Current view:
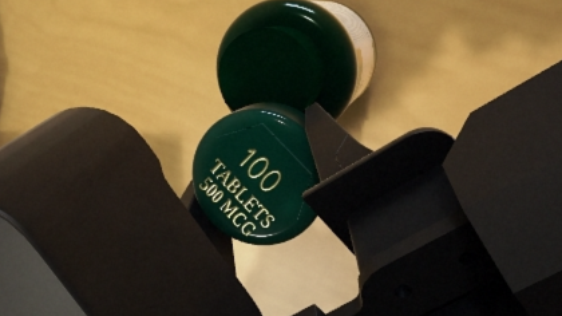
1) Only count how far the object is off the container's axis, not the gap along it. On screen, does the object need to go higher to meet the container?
Yes
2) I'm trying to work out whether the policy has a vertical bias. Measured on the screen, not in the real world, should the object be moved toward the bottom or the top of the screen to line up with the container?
Top
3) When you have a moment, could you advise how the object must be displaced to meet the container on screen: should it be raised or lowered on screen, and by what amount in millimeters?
Raised, 26.8 mm
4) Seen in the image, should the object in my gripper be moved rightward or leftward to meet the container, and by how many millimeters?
Leftward, 3.1 mm
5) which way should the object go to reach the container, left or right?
left
